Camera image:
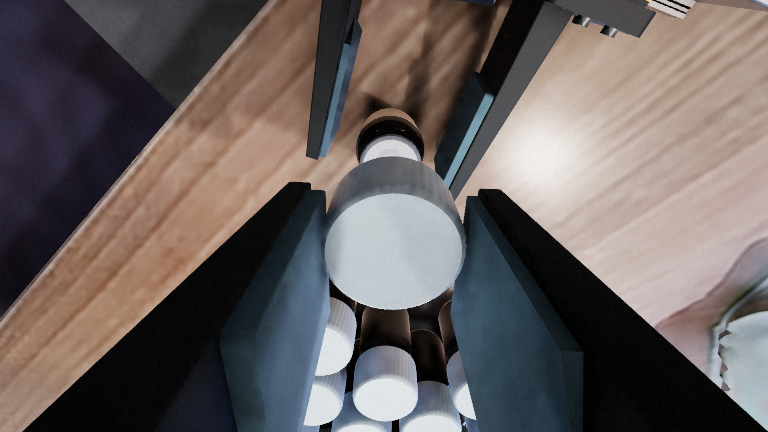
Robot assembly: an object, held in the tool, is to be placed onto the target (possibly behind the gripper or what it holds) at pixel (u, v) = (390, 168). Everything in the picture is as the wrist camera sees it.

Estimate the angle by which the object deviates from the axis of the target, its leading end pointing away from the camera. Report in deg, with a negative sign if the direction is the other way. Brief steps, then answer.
If it were straight, the object would be seen about 23° from end-on
It's seen about 27° from end-on
Its back end leans 27 - 23 = 4° away from the camera, so its leading end points toward the camera
Answer: -4

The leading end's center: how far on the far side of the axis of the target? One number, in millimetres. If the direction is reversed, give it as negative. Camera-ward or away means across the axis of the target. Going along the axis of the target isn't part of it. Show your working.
Leading end at [391, 215], target at [390, 168]
Gap along the axis ≈ 31.4 mm
Pushed straight on, it lands at [390, 174]
Its miss has a component of 6.6 px away from the camera
Scale that way ≈ 3.2 px/mm
Offset = 6.6 / 3.2 = 2.1 mm
Answer: 2.1

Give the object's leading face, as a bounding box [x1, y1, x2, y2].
[329, 155, 453, 266]

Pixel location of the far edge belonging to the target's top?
[391, 194]

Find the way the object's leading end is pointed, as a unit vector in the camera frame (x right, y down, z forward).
[0.01, -0.46, 0.89]

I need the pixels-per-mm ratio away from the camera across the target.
3.2

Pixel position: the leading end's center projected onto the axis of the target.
[392, 206]
